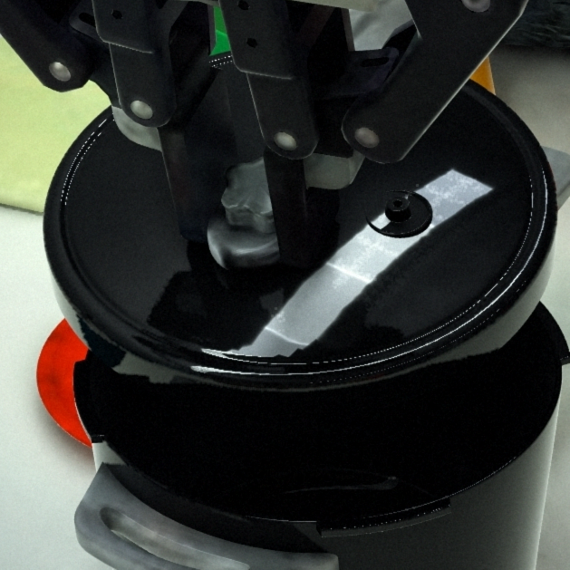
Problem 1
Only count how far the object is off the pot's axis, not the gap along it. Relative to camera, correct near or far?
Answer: Near
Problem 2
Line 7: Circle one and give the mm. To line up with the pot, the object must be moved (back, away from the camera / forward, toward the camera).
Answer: Forward, toward the camera, 25.3 mm
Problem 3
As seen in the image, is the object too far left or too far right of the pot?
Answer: Too far left
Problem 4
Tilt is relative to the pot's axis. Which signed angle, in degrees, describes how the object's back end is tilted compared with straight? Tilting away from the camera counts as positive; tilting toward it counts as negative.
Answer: -10°
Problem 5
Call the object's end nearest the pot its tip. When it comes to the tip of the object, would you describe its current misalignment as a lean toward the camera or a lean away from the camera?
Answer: Away
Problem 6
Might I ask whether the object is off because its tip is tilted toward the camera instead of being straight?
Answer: No
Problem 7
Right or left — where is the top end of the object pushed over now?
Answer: It is pushed over to the left.
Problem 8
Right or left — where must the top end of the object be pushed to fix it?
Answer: It must be pushed to the right.
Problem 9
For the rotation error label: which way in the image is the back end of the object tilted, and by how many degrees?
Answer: Left, 2°
